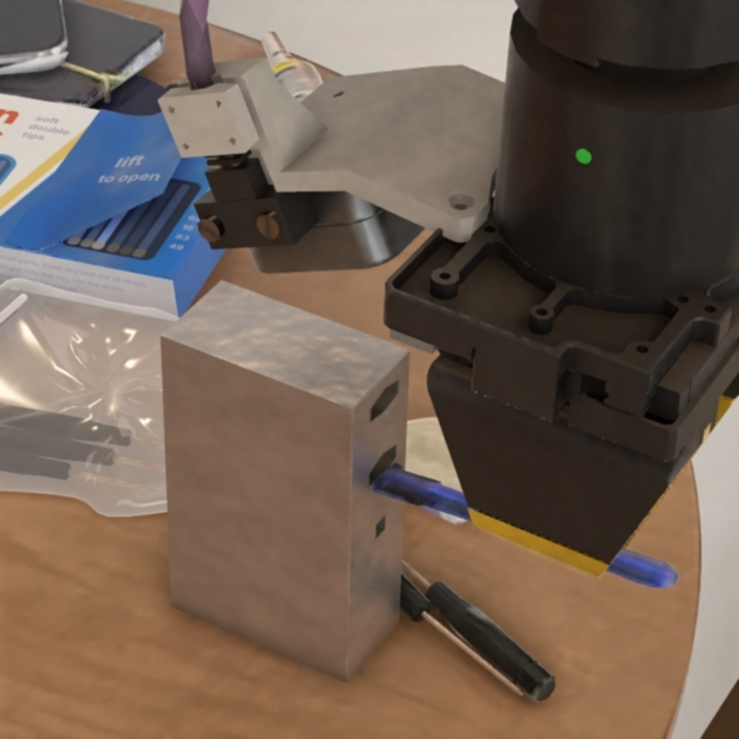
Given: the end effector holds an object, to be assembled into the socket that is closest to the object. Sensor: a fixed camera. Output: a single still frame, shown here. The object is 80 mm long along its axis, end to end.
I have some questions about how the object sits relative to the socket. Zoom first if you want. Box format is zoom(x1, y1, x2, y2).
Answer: zoom(320, 400, 490, 570)
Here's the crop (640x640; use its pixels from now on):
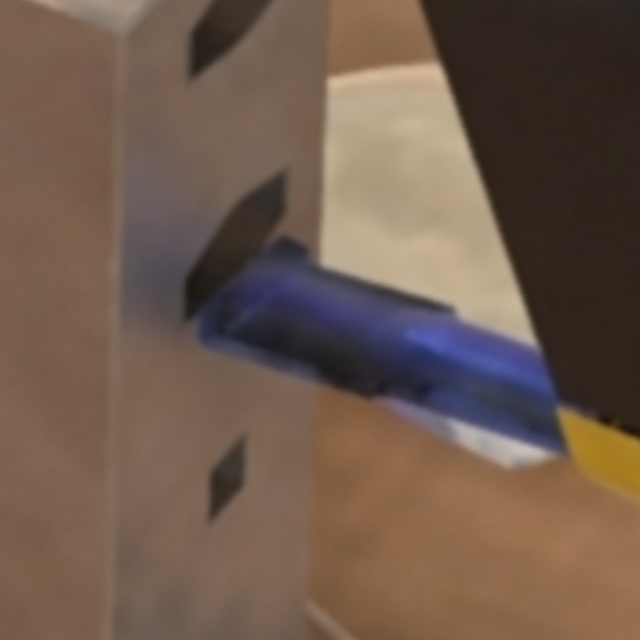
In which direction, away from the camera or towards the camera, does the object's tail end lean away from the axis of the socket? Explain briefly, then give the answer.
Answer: If it were straight, the object would be seen about 68° from end-on
It's seen about 66° from end-on
Its tail end leans 68 - 66 = 2° towards the camera, so its leading end points away from the camera
=> towards
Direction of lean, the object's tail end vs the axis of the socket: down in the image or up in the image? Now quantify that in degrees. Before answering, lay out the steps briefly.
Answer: Leading end at (238, 288)
20 mm back along its center line: (503, 379)
If it were straight, that would be at (503, 393)
The difference has a component of 12.6 px up in the image
At about 15.34 px/mm, that's 12.6 / 15.34 = 0.8 mm
Its tail end leans asin(0.8 / 20) = 2° that way, so its leading end points down in the image
=> up, 2°
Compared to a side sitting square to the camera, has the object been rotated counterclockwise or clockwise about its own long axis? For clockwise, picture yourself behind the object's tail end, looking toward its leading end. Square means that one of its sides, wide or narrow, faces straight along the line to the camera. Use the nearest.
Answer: counterclockwise
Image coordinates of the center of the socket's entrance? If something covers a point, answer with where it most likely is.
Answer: (234, 243)
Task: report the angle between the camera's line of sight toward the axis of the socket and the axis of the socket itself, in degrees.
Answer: 68°
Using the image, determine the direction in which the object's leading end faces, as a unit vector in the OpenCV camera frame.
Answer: [-0.86, -0.28, 0.42]
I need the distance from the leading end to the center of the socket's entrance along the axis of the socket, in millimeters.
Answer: 0.8 mm
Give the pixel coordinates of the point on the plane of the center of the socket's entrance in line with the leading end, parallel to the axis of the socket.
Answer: (227, 284)
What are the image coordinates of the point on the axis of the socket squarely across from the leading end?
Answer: (245, 248)
